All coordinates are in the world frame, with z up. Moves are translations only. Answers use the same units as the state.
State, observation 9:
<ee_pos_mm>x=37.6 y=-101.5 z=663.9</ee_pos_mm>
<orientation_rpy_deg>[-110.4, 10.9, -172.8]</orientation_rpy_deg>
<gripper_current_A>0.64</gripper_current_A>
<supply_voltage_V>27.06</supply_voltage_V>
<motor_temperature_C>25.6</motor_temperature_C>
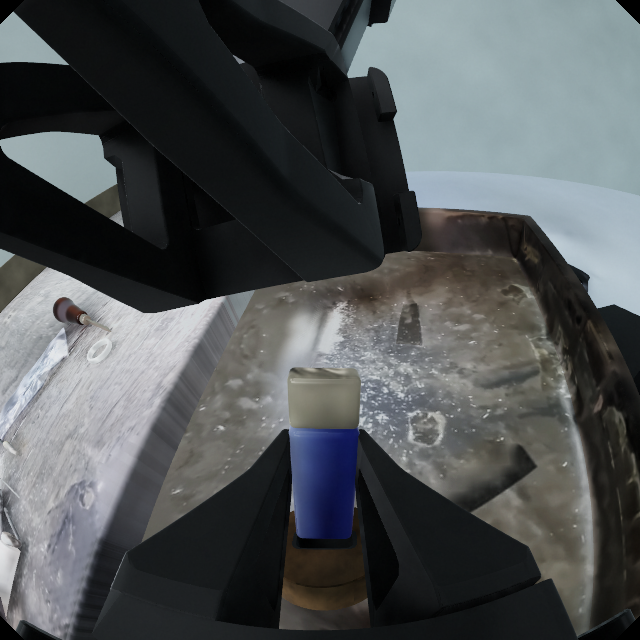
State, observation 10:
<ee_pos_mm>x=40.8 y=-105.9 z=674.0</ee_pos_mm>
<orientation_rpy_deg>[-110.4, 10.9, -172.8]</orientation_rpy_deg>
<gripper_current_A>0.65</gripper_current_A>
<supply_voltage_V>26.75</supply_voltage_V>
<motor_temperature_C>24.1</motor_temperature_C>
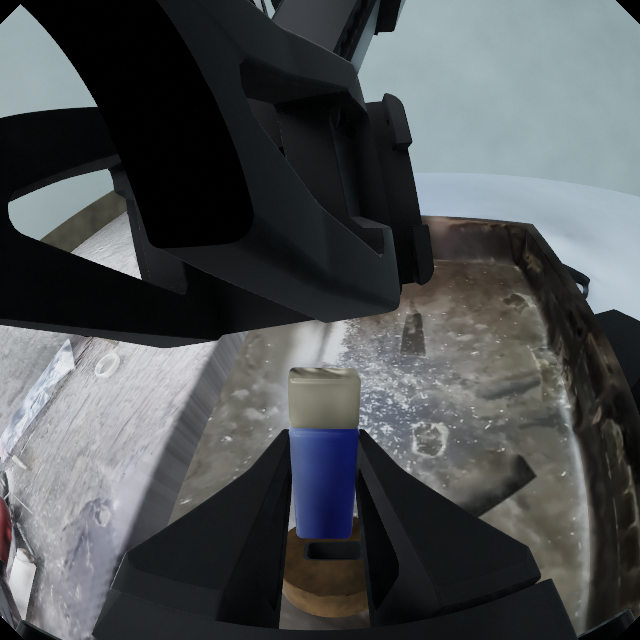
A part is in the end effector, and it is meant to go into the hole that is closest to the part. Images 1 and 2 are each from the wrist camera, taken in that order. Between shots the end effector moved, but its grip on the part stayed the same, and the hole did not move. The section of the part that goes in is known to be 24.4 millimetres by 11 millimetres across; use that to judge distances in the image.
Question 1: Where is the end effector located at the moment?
x=40.8 y=-105.9 z=674.0
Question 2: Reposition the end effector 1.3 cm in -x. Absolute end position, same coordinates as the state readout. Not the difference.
x=27.8 y=-105.9 z=674.0
